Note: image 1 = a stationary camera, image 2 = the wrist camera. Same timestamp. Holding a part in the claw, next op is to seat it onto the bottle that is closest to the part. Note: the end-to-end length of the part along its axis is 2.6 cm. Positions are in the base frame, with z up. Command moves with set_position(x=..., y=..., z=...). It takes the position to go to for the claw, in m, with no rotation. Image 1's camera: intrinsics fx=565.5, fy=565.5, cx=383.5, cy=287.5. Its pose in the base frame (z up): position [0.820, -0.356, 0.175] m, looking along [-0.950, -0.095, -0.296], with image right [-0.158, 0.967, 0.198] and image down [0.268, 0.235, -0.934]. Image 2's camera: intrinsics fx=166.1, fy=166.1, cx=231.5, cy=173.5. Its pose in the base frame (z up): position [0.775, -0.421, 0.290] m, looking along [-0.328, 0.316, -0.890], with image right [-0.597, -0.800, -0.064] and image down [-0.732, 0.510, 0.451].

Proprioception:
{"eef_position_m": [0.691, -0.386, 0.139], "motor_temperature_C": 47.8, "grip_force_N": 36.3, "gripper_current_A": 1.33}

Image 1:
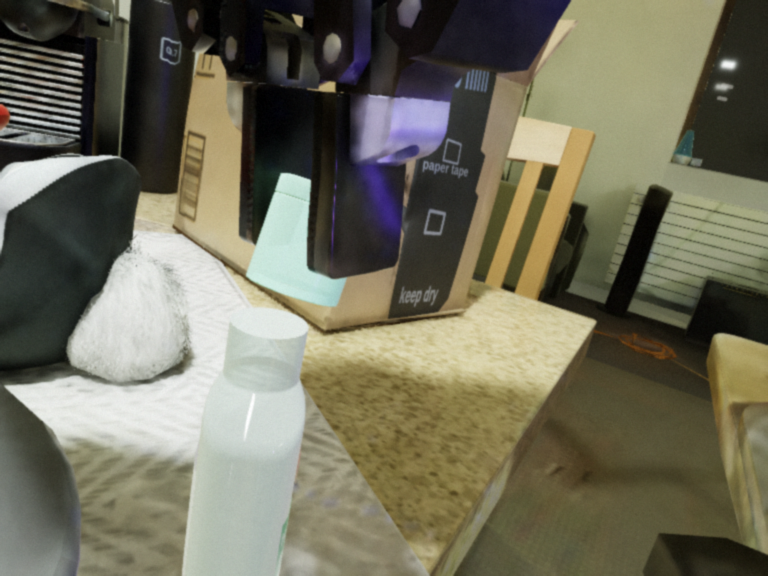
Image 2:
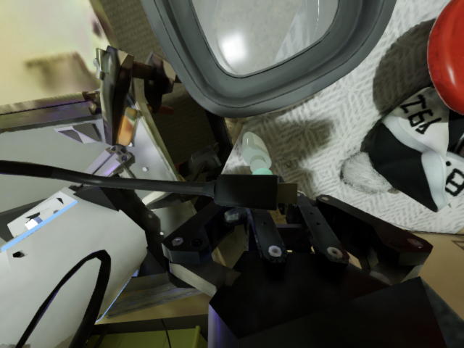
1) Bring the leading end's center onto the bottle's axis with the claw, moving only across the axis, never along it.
set_position(x=0.700, y=-0.388, z=0.139)
